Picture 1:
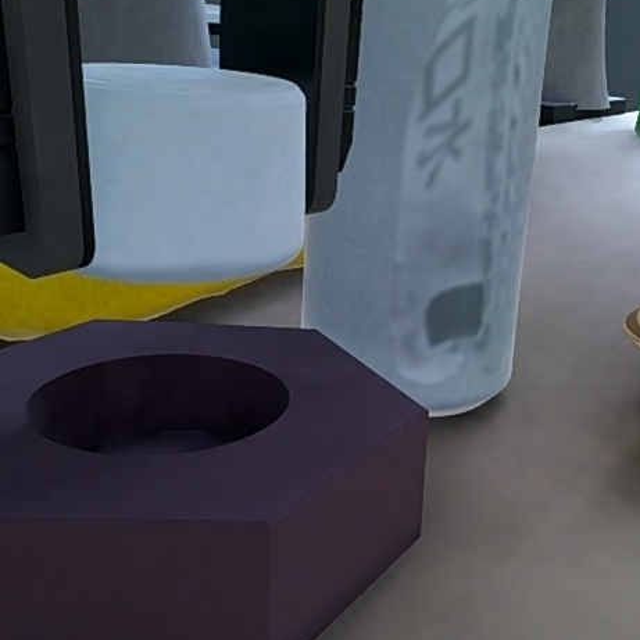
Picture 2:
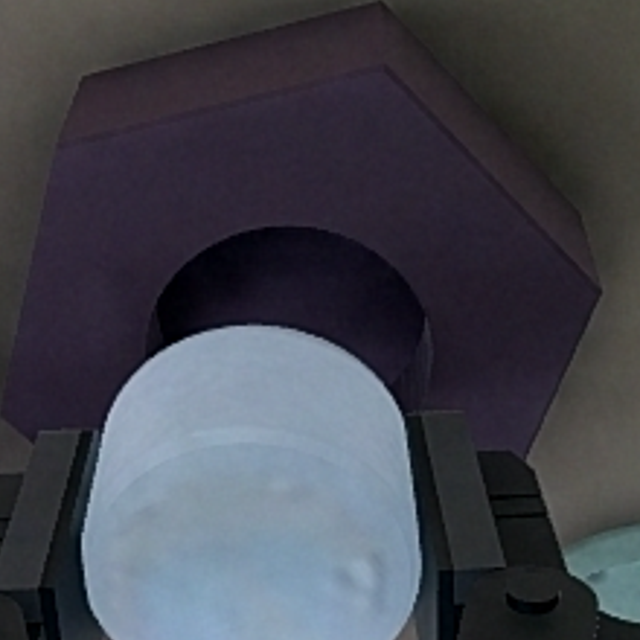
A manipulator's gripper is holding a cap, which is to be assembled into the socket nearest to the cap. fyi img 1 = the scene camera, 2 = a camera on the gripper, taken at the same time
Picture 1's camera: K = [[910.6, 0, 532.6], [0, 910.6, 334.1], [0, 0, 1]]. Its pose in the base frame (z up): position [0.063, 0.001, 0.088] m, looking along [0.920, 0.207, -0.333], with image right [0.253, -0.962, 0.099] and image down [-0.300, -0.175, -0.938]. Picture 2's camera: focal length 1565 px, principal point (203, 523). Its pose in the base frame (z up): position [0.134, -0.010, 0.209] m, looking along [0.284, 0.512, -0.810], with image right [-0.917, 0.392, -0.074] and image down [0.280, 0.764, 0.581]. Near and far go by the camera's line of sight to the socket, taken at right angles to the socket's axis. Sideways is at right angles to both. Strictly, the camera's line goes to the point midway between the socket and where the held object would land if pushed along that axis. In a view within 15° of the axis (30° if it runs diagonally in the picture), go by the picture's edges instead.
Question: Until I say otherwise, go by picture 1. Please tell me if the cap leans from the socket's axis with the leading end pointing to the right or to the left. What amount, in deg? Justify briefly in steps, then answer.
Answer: Leading end at (176, 246)
20 mm back along its center line: (170, 113)
If it were straight, that would be at (172, 112)
The difference has a component of 2.0 px to the left
At about 7.46 px/mm, that's 2.0 / 7.46 = 0.3 mm
Its tail end leans asin(0.3 / 20) = 1° that way, so its leading end points to the right
=> Right, 1°

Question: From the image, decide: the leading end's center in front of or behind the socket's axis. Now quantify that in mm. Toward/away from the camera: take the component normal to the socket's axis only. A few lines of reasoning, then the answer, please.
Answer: Picture 1: leading end at (176, 246), socket at (163, 398)
Picture 2: leading end at (255, 456), socket at (287, 358)
Let g be the gap along the axis, d the offset away from picture 1's camera, and s the offset to the right in picture 1
s ≈ 2.7 mm
In picture 1 it looks 22.9 mm out along the axis: 0.91 g + 0.41 d = 22.9
In picture 2 it looks 12.1 mm out along the axis: 0.49 g + 0.75 d - 0.43 s = 12.1
Solving: g = 24.4 mm, d = 1.8 mm
=> Behind, 1.8 mm

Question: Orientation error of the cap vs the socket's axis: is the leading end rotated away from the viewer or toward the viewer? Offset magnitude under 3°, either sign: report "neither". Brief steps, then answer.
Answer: Leading end at (176, 246)
20 mm back along its center line: (170, 113)
If it were straight, that would be at (172, 112)
The difference has a component of 0.3 px toward the viewer
At about 0.94 px/mm, that's 0.3 / 0.94 = 0.3 mm
Its tail end leans asin(0.3 / 20) = 1° that way, so its leading end points away from the viewer
=> neither
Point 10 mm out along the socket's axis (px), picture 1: (161, 339)
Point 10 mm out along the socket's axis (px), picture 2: (285, 397)
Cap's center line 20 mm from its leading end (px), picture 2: (250, 554)
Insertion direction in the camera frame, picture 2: [0.07, -0.58, 0.81]
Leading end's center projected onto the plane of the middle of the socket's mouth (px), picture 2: (264, 358)
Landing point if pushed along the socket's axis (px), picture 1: (181, 393)

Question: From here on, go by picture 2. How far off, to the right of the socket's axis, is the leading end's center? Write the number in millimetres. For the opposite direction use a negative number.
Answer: -3.2
